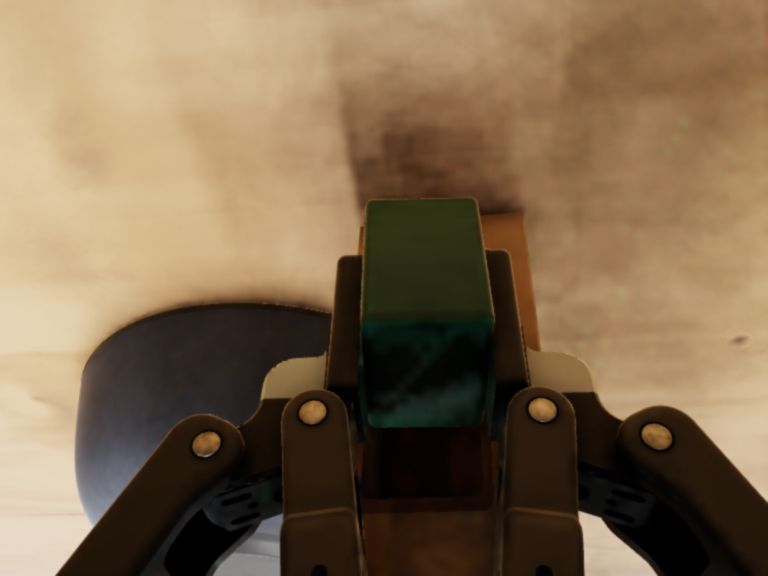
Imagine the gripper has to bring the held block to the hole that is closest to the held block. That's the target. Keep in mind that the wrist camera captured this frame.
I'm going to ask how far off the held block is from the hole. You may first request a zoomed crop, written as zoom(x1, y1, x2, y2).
zoom(180, 140, 590, 550)
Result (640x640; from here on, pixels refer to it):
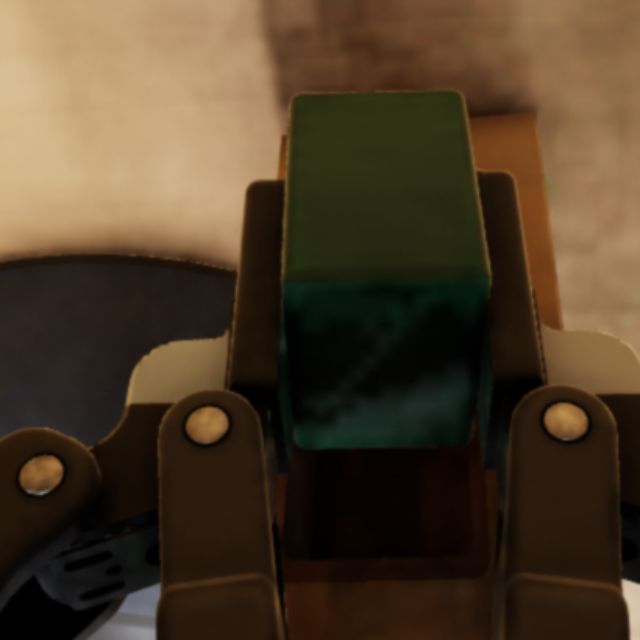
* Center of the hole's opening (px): [377, 432]
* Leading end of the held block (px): [379, 347]
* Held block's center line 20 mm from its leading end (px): [380, 258]
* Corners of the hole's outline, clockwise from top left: [297, 331], [462, 321], [473, 555], [280, 560]
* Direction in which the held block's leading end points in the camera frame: [0.03, 0.72, 0.70]
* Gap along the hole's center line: 5.5 mm
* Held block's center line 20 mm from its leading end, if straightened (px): [361, 266]
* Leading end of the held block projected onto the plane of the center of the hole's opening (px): [383, 367]
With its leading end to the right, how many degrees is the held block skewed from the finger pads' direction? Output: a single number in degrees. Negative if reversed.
-1
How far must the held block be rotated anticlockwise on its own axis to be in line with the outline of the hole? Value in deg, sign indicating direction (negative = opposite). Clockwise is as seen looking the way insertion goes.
-3
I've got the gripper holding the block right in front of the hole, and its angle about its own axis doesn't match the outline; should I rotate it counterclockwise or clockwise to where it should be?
Rotate it 3° clockwise.
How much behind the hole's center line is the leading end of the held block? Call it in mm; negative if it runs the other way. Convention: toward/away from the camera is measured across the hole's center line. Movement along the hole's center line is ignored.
11.5
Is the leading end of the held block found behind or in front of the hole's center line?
Behind
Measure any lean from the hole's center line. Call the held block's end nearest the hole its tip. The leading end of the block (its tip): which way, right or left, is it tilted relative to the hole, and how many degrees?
Left, 8°
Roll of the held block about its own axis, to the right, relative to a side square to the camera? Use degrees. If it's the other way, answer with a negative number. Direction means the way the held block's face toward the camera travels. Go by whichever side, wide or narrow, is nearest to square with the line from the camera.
2
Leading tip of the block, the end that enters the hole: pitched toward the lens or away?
Toward the lens
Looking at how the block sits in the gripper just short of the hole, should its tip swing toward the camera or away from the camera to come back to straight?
Its tip should swing 3° away from the camera.
